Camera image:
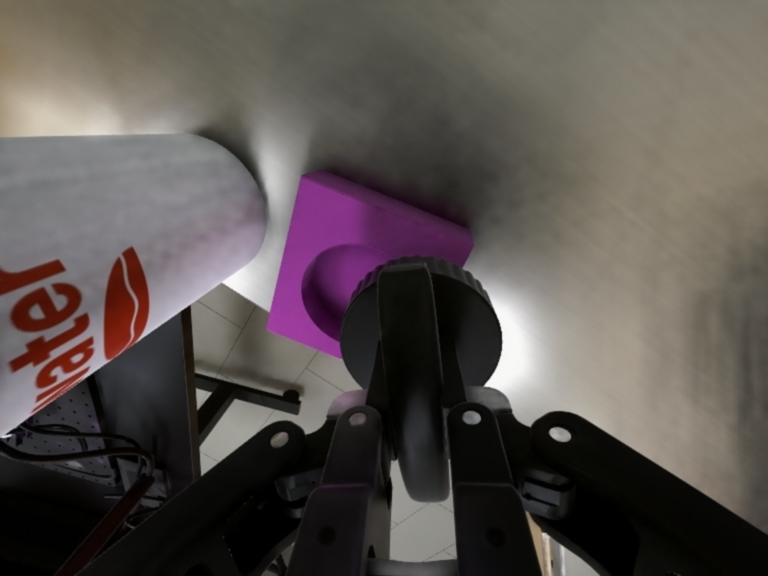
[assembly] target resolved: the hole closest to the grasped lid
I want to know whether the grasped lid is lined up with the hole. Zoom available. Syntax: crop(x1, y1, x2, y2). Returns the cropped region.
crop(200, 40, 670, 510)
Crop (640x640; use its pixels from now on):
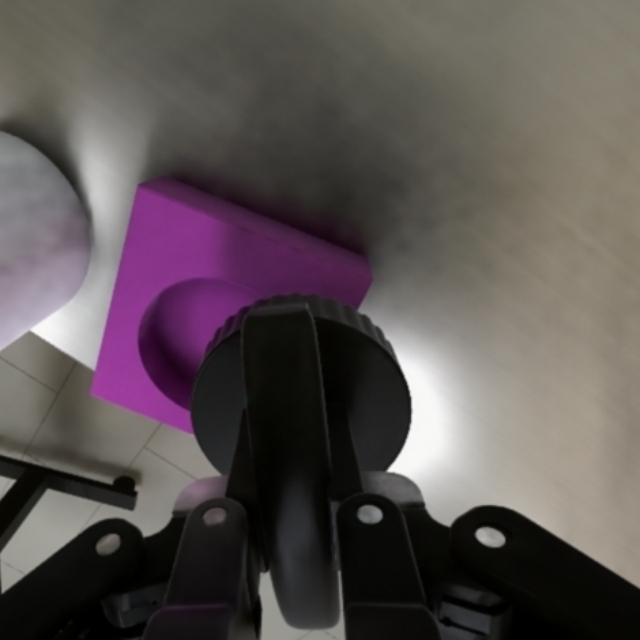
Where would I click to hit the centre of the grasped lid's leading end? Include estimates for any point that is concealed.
(297, 385)
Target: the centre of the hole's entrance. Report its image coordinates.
(214, 352)
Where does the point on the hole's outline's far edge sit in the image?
(197, 414)
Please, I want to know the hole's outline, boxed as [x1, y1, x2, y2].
[138, 277, 293, 418]
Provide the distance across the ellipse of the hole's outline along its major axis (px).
160
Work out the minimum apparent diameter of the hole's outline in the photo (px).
136
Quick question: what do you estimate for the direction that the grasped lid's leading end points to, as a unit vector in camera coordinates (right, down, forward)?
[0.09, -0.38, 0.92]
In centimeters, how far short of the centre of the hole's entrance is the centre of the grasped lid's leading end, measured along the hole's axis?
3.51 cm
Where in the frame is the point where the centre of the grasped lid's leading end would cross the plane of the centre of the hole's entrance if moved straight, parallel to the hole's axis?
(302, 342)
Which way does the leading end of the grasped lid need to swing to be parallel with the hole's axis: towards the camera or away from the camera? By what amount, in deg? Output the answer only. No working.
3.9 deg towards
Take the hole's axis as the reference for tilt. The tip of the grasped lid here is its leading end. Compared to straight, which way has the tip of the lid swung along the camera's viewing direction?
Away from the camera
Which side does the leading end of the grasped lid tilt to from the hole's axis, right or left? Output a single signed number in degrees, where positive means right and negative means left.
-2.6
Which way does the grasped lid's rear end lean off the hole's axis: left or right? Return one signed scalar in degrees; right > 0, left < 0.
2.6
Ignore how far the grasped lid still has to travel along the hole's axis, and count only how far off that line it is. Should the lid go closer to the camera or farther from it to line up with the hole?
Farther
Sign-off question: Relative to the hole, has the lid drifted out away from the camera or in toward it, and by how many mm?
In toward the camera, 18.1 mm
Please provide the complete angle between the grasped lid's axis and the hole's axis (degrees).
4.7
